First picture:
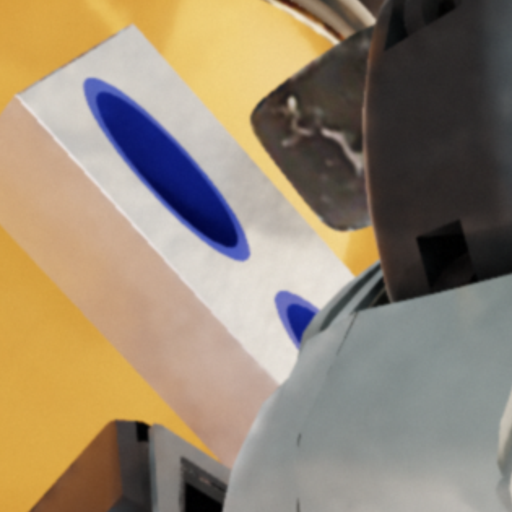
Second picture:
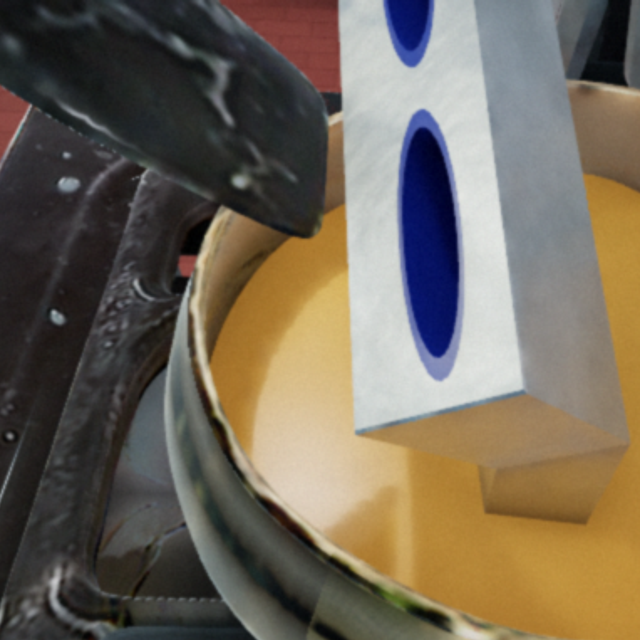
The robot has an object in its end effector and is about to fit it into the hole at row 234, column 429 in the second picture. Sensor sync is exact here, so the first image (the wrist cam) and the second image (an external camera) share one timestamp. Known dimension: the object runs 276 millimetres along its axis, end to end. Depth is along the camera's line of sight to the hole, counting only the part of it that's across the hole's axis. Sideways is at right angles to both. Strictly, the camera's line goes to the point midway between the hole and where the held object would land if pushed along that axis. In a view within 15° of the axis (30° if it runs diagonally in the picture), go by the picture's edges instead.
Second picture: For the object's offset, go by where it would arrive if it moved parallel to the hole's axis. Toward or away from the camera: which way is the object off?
Away from the camera

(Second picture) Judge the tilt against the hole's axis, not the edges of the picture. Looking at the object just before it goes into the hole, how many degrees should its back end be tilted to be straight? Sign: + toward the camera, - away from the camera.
+9°

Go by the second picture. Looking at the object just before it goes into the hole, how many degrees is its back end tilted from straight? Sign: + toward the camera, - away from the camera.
-9°
